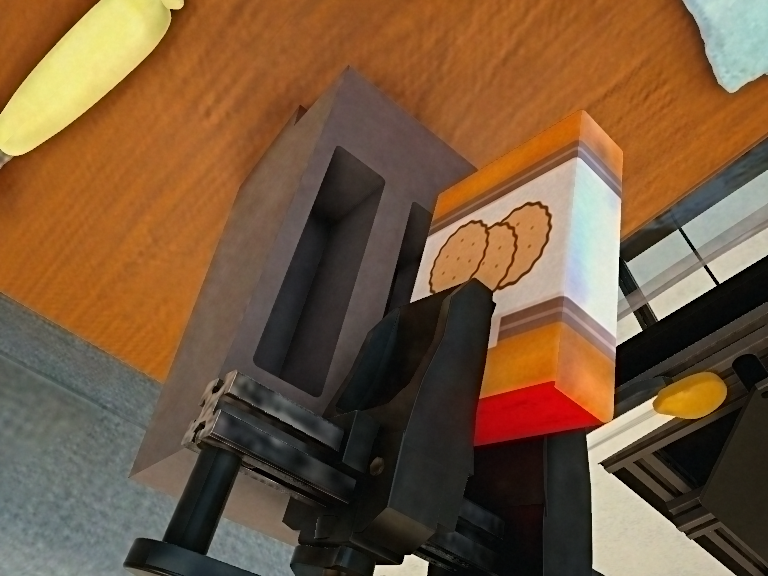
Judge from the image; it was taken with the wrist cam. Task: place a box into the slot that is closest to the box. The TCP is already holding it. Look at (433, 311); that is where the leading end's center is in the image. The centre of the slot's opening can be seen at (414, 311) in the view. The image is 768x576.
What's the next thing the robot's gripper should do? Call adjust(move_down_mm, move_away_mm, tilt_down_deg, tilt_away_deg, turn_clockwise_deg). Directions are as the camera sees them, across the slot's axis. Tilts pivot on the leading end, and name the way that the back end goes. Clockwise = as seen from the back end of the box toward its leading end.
adjust(-2.4, 2.1, -4, 1, 0)
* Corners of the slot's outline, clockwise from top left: (412, 199), (456, 232), (415, 451), (356, 419)
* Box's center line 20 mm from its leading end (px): (492, 286)
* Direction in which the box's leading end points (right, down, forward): [-0.63, 0.31, 0.71]
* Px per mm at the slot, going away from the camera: 2.6
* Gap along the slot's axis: 8.1 mm
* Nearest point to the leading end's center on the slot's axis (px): (434, 300)
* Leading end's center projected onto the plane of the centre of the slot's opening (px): (413, 322)
